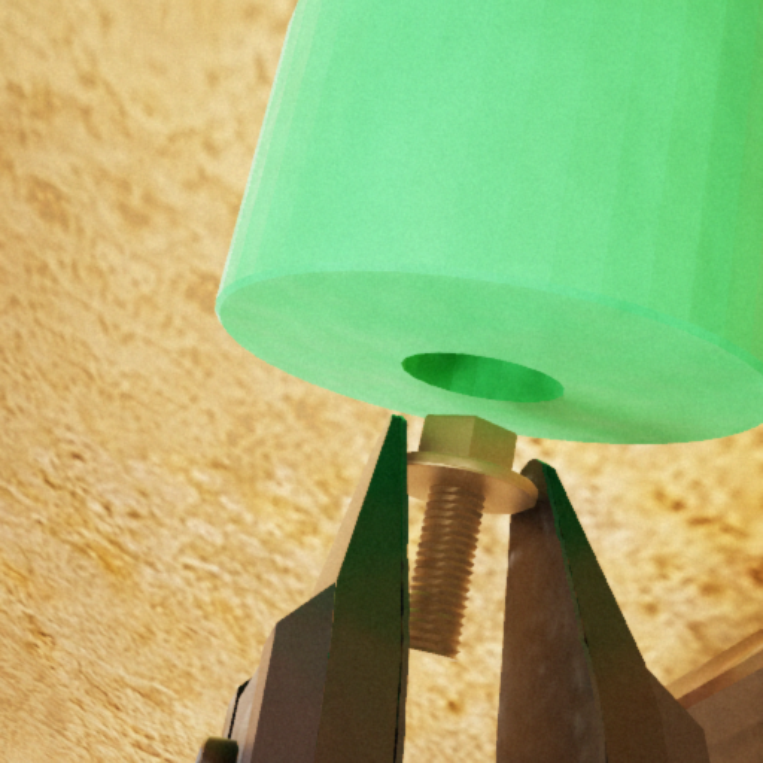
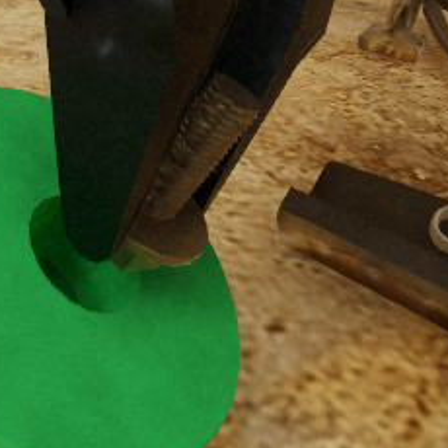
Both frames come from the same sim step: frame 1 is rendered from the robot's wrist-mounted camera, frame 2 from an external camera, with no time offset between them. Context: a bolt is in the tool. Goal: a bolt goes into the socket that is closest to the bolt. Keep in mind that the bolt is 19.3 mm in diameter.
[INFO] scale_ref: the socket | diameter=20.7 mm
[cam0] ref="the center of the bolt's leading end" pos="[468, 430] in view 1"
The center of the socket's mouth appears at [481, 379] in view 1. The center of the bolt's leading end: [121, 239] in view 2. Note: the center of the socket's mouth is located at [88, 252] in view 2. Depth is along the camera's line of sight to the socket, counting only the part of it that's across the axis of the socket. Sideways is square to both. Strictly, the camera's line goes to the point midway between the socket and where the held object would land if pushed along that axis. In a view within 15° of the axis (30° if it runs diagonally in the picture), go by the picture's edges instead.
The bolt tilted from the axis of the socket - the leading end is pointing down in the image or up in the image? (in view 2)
Down
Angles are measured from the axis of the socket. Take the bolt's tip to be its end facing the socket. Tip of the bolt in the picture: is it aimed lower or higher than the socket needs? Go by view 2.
lower
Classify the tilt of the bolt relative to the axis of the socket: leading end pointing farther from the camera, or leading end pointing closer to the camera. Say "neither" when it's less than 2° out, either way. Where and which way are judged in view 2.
neither
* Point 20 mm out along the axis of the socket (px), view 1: [453, 536]
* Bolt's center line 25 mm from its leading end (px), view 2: [225, 108]
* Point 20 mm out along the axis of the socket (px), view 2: [177, 174]
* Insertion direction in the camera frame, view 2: [-0.59, 0.55, 0.59]
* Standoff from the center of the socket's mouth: 7 mm
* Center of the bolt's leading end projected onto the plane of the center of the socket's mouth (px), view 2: [94, 261]
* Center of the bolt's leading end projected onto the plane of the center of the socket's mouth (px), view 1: [477, 381]
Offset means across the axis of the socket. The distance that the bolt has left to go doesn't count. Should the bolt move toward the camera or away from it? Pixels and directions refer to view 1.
toward
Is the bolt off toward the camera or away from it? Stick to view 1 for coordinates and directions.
away
